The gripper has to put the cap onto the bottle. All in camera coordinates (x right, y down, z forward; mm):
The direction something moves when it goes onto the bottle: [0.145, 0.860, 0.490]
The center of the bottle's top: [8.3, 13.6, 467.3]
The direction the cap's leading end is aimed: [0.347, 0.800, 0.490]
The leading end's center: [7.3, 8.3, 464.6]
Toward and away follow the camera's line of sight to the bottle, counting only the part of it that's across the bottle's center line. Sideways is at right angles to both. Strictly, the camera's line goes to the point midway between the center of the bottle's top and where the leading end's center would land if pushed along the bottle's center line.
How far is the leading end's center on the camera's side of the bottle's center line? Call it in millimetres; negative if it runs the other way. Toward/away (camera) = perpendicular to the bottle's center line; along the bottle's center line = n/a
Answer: 0

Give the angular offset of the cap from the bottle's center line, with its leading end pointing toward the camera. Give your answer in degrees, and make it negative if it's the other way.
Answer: -1

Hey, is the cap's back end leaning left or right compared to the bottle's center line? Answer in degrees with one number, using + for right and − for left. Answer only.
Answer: -12

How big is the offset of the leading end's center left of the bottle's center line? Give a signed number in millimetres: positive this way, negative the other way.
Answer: 0
